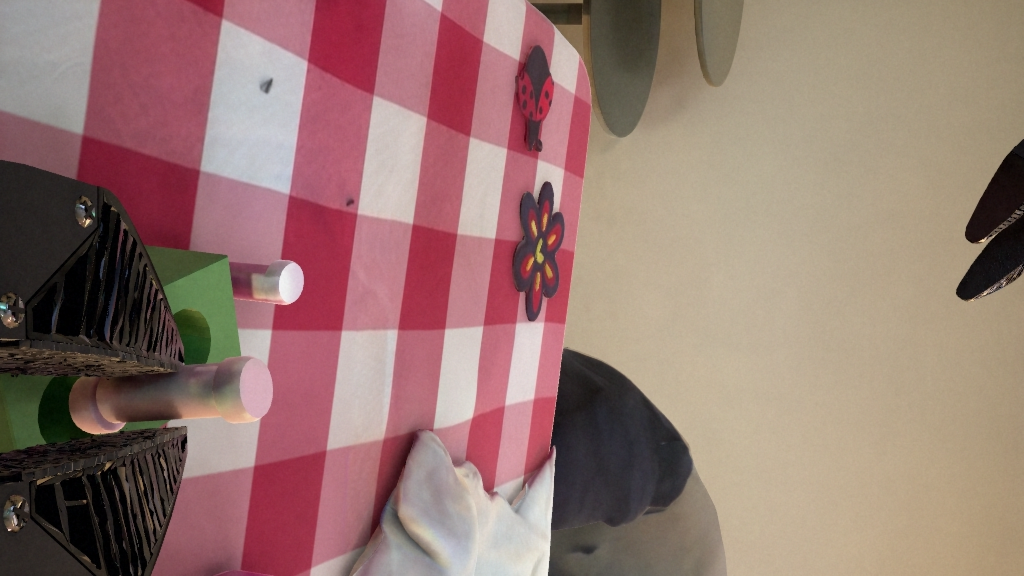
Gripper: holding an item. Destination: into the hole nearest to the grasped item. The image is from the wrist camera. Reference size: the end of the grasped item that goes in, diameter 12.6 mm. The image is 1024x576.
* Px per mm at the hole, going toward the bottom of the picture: 5.0
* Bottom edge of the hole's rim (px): (61, 452)
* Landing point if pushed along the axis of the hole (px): (75, 400)
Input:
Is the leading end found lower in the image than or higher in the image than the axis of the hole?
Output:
Higher
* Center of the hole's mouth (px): (74, 408)
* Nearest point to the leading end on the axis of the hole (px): (87, 410)
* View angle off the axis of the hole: 45 degrees
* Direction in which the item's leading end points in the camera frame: [-0.95, 0.10, 0.31]
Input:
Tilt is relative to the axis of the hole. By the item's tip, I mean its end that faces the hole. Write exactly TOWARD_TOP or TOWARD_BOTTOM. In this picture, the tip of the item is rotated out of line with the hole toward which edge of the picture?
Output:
TOWARD_BOTTOM
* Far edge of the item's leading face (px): (110, 407)
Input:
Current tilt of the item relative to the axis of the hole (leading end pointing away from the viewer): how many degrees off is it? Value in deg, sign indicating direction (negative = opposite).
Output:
-1
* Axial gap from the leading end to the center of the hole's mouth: 3.6 mm
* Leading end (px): (89, 403)
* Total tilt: 13 degrees
